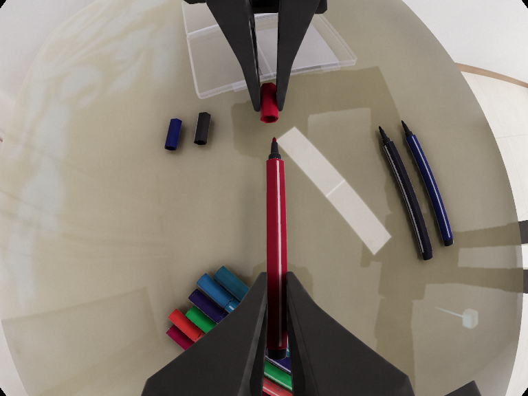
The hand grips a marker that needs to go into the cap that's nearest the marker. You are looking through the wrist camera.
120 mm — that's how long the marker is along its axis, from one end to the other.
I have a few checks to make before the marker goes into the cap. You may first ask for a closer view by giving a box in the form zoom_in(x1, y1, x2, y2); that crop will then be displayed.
zoom_in(220, 90, 320, 190)
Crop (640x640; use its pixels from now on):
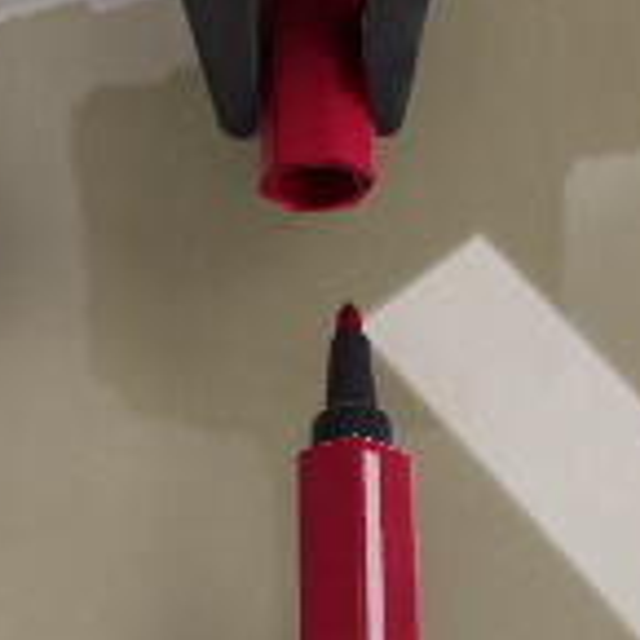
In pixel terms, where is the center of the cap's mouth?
[316, 187]
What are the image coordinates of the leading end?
[348, 301]
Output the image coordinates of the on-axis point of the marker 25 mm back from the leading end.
[355, 543]
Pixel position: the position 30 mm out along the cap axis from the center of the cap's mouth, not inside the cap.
[320, 475]
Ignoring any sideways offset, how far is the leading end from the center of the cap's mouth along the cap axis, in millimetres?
14 mm
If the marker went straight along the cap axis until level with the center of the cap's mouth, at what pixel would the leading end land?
[345, 175]
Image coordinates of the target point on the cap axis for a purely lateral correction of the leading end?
[318, 312]
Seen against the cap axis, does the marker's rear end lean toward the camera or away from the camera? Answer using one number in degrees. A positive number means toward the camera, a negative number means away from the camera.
10
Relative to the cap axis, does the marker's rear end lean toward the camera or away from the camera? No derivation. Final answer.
toward
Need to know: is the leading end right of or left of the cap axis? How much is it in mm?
right, 3 mm
